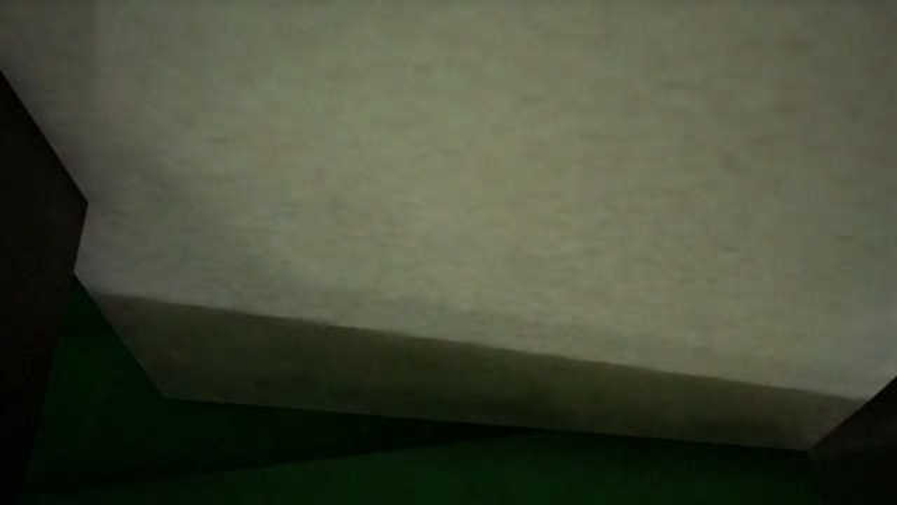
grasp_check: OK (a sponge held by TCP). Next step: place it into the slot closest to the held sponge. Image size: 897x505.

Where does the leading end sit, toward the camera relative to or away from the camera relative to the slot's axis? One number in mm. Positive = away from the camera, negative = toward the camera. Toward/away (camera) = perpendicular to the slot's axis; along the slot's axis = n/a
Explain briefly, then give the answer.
Leading end at (491, 321), slot at (273, 358)
Gap along the axis ≈ 12.2 mm
Pushed straight in, it lands at (496, 368)
Its miss has a component of 80.6 px toward the camera
Scale that way ≈ 7.44 px/mm
Offset = 80.6 / 7.44 = 10.8 mm
Answer: -10.8
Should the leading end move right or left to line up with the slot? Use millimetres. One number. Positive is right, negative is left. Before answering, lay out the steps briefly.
Leading end at (491, 321), slot at (273, 358)
Gap along the axis ≈ 12.2 mm
Pushed straight in, it lands at (496, 368)
Its miss has a component of 208.0 px right
Scale that way ≈ 8.31 px/mm
Offset = 208.0 / 8.31 = 25.0 mm
Answer: -25.0
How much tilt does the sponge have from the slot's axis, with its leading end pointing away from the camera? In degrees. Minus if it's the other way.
6
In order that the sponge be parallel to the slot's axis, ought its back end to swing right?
No
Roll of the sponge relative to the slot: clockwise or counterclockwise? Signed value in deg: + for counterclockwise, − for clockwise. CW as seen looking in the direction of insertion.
-10
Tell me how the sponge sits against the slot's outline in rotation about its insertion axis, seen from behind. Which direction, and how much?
Clockwise, 10 degrees
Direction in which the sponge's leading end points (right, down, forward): [0.00, 0.45, 0.90]
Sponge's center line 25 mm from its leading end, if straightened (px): (476, 191)
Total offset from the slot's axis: 27.3 mm
